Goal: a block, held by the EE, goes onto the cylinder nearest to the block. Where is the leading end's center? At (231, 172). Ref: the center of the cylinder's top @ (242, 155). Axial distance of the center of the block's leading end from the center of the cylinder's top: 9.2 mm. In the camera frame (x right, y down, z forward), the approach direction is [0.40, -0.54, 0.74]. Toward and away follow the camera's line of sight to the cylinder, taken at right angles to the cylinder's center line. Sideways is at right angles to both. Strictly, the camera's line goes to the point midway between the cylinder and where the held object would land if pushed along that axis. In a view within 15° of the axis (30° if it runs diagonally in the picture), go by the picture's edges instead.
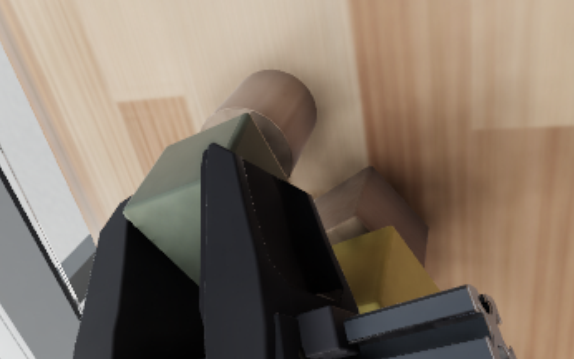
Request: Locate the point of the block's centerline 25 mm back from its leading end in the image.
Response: (204, 236)
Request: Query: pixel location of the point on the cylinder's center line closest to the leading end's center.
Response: (230, 172)
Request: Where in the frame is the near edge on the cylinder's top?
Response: (269, 119)
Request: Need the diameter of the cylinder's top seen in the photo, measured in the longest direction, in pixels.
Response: 102 px
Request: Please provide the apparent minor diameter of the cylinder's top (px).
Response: 82 px
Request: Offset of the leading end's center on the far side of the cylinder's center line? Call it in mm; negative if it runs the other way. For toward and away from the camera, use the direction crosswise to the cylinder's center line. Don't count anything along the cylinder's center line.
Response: -0.3
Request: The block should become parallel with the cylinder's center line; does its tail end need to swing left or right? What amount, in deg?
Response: left, 7.9°
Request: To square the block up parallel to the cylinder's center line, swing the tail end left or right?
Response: left
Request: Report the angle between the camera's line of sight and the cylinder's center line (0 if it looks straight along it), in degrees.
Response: 36.7°
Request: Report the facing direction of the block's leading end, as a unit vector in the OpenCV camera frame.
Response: [0.27, -0.60, 0.76]
